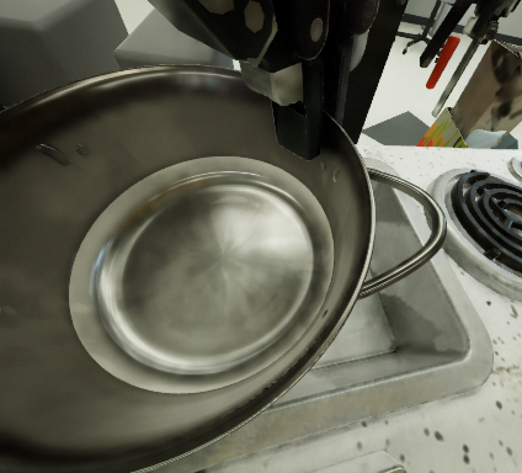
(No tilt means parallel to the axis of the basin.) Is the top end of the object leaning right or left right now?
Left

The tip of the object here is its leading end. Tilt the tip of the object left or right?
Left

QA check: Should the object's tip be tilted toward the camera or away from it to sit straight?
The tip should be tilted 6° toward the camera.

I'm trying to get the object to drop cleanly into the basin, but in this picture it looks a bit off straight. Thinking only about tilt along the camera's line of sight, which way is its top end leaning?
Toward the camera

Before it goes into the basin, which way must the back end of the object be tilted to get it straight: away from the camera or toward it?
The back end must be tilted 6° away from the camera.

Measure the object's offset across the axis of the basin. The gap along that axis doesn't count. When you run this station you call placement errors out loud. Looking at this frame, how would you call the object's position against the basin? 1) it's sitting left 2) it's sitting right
1

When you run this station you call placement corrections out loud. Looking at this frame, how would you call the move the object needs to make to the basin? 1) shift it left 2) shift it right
2

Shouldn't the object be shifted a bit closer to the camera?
No
